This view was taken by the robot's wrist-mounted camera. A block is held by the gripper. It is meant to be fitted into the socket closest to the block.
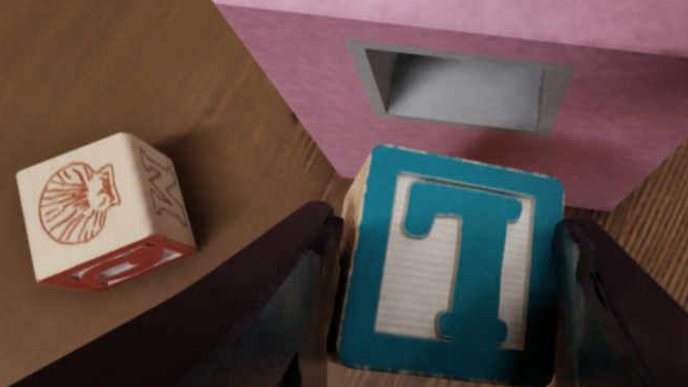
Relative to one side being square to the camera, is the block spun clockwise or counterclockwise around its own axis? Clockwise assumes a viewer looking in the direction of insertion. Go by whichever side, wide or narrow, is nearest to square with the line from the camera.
clockwise

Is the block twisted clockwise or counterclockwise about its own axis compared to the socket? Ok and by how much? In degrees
16.7° clockwise

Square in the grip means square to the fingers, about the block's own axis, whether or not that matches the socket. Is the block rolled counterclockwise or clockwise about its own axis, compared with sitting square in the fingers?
clockwise

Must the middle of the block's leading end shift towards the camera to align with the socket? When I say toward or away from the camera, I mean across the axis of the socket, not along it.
no

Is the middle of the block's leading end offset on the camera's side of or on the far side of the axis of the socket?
camera's side

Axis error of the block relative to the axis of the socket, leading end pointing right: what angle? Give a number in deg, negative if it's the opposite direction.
-1.1

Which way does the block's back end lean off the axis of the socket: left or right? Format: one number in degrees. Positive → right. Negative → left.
1.1
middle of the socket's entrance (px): (460, 94)
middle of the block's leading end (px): (446, 181)
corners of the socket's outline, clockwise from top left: (364, 48), (556, 70), (536, 131), (386, 113)
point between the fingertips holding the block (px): (448, 239)
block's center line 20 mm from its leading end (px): (431, 304)
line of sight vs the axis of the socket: 68.4°
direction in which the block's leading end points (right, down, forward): [0.11, -0.93, 0.36]
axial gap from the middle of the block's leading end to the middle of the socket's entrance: 17.5 mm
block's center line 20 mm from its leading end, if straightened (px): (429, 303)
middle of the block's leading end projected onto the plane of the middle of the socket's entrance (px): (460, 86)
